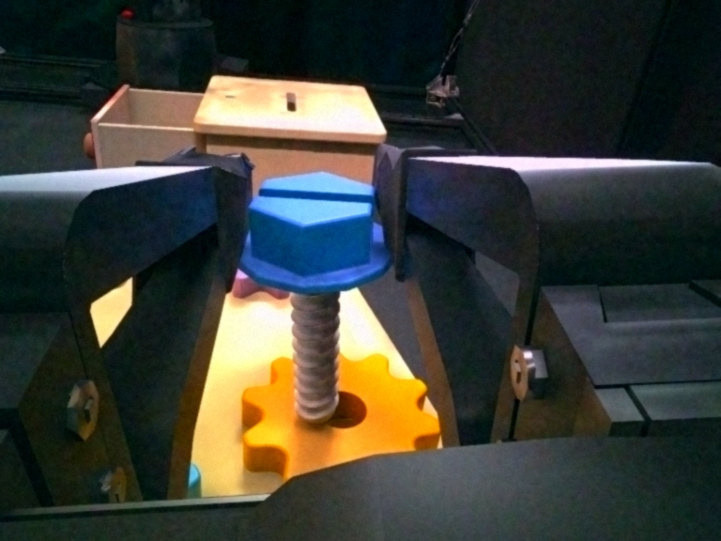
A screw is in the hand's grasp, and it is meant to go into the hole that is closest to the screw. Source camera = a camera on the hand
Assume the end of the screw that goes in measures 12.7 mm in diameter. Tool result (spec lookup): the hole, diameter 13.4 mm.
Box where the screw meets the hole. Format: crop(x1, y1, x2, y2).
crop(160, 230, 450, 520)
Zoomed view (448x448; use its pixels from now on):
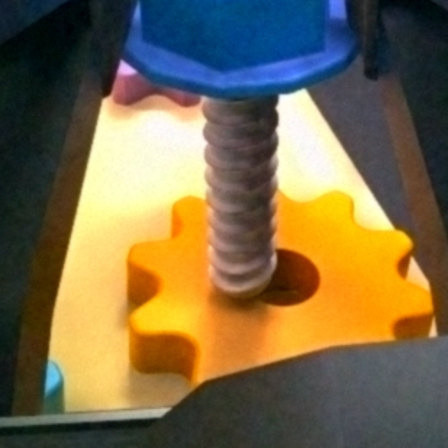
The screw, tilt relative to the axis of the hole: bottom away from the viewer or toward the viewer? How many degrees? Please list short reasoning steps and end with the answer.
Bottom at (242, 274)
30 mm back along its center line: (240, 126)
If it were straight, that would be at (254, 127)
The difference has a component of 0.3 px toward the viewer
At about 3.87 px/mm, that's 0.3 / 3.87 = 0.1 mm
Its back end leans asin(0.1 / 30) = 0° that way
Answer: 0°
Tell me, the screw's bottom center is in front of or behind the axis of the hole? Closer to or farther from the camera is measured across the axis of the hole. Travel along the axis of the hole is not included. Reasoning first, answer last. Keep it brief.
Bottom at (242, 274), hole at (280, 276)
Gap along the axis ≈ 3.2 mm
Pushed straight in, it lands at (241, 288)
Its miss has a component of 15.8 px toward the viewer
Scale that way ≈ 4.25 px/mm
Offset = 15.8 / 4.25 = 3.7 mm
Answer: in front
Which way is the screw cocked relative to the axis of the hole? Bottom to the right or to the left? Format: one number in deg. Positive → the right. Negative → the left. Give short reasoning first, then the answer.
Bottom at (242, 274)
30 mm back along its center line: (240, 126)
If it were straight, that would be at (254, 127)
The difference has a component of 14.3 px to the left
At about 6.7 px/mm, that's 14.3 / 6.7 = 2.1 mm
Its back end leans asin(2.1 / 30) = 4° that way, so its bottom points to the right
Answer: 4
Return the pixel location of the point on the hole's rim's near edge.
(278, 305)
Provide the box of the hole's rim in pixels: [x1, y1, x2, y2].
[241, 248, 319, 305]
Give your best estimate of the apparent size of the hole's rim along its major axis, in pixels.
78 px
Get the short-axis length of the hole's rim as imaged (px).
56 px
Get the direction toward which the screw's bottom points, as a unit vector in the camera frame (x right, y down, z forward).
[-0.03, 0.86, 0.51]
